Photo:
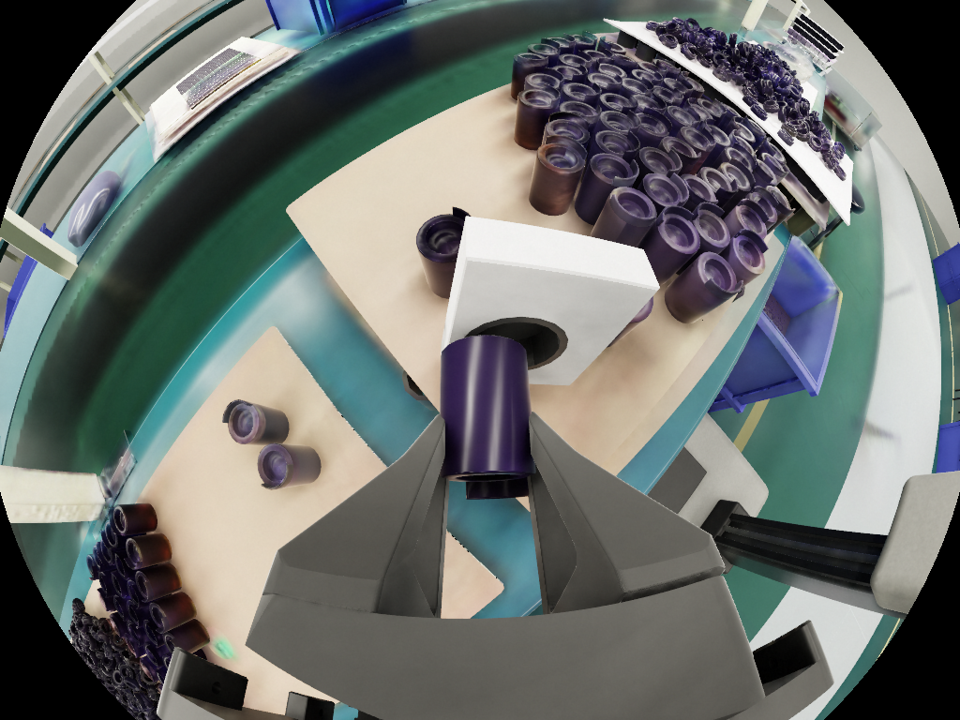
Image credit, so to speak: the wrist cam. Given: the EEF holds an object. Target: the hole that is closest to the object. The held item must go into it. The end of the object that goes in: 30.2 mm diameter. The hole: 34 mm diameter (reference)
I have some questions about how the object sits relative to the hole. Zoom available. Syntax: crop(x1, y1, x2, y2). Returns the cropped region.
crop(300, 260, 610, 570)
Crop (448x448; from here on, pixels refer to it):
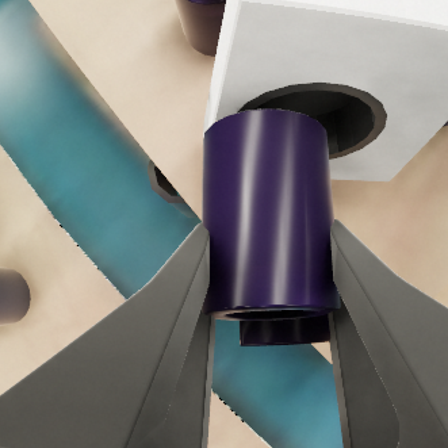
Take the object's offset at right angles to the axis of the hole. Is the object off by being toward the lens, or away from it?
Toward the lens, 4 mm.
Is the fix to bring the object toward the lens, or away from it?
Away from the lens, 4 mm.
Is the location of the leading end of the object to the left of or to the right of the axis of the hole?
Left
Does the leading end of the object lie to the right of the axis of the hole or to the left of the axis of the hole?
Left
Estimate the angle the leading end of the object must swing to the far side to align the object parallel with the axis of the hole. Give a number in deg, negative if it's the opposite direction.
3
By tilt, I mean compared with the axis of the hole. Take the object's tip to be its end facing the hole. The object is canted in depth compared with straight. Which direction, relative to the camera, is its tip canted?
Toward the camera
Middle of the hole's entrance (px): (309,128)
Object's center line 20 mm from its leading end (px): (267,215)
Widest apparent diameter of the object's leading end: 124 px
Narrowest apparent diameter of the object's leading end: 54 px
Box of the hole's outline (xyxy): [242, 89, 375, 158]
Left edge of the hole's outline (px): (242,132)
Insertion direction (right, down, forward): [-0.03, -0.88, 0.47]
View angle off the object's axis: 64 degrees
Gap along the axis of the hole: 4 mm
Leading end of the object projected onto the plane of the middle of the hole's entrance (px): (264,124)
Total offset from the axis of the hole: 12 mm
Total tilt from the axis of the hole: 3 degrees
